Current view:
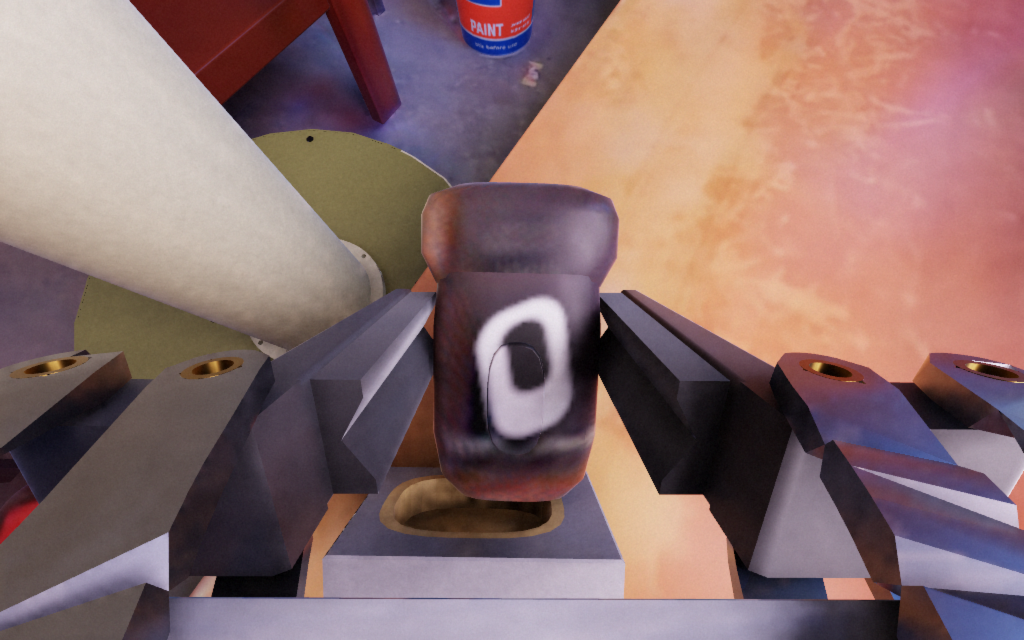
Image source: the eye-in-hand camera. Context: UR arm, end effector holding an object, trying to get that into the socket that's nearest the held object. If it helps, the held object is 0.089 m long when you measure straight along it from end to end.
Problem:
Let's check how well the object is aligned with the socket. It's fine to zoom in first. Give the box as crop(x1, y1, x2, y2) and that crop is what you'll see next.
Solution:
crop(170, 110, 700, 640)
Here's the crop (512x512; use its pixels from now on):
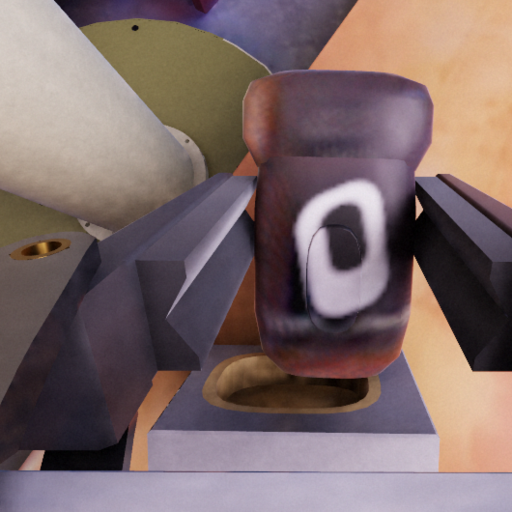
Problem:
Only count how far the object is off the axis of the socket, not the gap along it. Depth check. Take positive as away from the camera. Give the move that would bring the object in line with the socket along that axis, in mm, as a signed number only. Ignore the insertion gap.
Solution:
-6.0
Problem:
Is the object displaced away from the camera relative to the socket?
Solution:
Yes
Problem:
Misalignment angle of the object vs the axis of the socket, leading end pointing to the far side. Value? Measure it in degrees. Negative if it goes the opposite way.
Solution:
+1
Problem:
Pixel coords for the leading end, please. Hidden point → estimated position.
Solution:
(330, 365)
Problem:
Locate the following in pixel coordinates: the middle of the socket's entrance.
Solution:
(293, 378)
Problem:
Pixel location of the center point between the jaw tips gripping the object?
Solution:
(333, 206)
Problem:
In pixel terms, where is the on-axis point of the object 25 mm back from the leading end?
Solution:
(332, 290)
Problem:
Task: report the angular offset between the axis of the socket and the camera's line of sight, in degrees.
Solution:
58
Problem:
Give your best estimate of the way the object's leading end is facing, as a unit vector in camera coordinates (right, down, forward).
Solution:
[-0.03, 0.99, 0.10]
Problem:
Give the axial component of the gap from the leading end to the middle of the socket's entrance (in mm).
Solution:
0.4
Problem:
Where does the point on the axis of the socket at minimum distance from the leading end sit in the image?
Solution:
(293, 377)
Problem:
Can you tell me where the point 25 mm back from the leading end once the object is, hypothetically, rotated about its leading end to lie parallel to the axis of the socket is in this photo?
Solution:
(332, 289)
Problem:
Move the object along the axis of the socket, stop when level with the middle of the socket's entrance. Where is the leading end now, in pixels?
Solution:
(330, 366)
